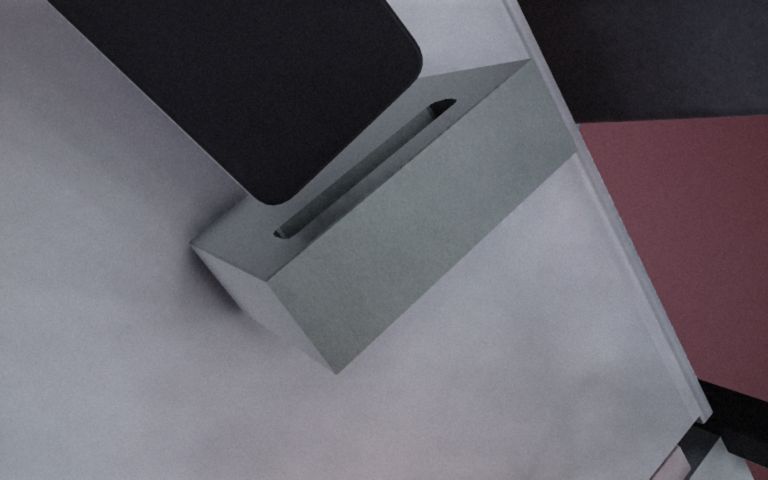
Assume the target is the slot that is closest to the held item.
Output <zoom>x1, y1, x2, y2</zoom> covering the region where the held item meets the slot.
<zoom>180, 0, 550, 370</zoom>
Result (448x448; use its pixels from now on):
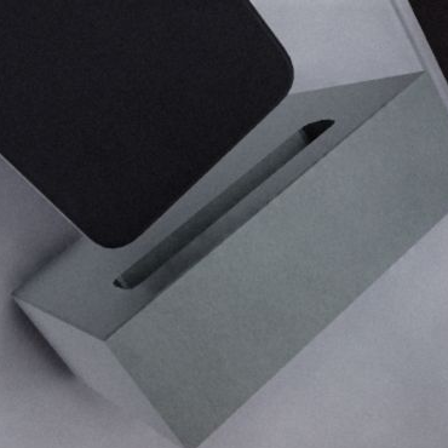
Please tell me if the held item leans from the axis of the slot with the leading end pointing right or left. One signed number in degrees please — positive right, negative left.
9
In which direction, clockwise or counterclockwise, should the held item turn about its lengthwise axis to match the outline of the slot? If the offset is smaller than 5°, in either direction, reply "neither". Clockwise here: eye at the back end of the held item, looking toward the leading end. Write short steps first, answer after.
Across its leading end, its midline runs from (123, 247) to (290, 87)
Matched to the slot, that would run from (133, 254) to (276, 85)
So it's rolled about 15° clockwise
So: counterclockwise
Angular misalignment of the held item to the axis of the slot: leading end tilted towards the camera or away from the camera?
away
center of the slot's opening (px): (227, 199)
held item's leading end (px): (206, 167)
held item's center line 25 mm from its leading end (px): (148, 101)
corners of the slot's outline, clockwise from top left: (108, 284), (309, 121), (341, 117), (131, 291)
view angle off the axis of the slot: 74°
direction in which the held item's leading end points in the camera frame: [0.60, 0.62, 0.51]
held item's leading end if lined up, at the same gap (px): (207, 167)
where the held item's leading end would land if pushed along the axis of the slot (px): (227, 199)
